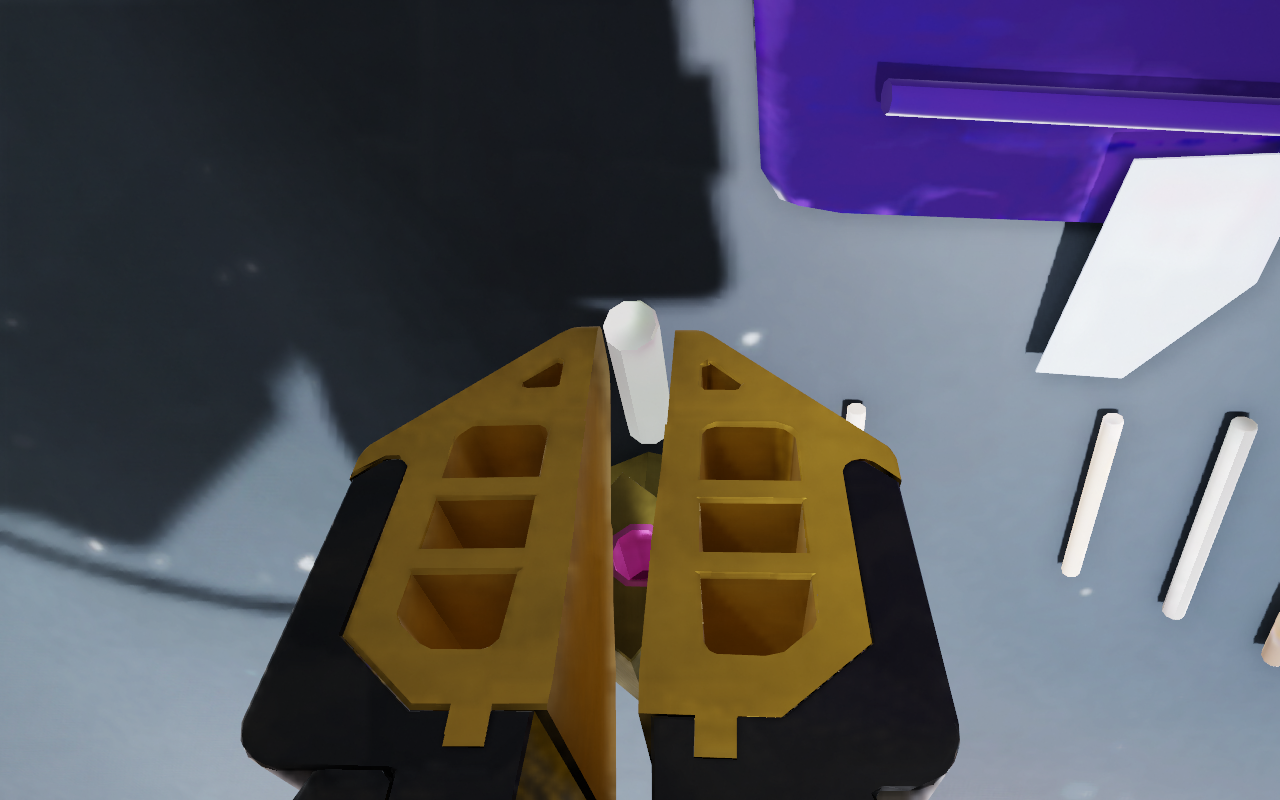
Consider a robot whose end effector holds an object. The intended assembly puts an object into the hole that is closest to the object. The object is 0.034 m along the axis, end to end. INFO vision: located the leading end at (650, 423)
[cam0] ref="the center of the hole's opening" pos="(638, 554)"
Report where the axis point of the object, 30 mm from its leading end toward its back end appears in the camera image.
(633, 338)
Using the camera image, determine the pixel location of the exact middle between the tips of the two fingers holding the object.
(642, 356)
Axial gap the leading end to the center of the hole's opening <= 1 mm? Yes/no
No
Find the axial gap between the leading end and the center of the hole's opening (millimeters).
27 mm
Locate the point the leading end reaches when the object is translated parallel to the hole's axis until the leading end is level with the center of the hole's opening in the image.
(663, 495)
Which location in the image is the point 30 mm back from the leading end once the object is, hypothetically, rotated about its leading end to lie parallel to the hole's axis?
(630, 314)
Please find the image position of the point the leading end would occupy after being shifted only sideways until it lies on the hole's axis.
(621, 489)
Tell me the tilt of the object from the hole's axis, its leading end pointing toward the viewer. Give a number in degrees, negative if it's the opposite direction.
-7
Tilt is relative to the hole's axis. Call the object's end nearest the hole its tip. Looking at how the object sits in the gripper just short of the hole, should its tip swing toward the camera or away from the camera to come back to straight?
Its tip should swing 7° toward the camera.
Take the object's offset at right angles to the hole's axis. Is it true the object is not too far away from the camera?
No
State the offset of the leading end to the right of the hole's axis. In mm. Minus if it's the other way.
6
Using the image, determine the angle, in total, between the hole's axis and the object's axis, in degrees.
7°
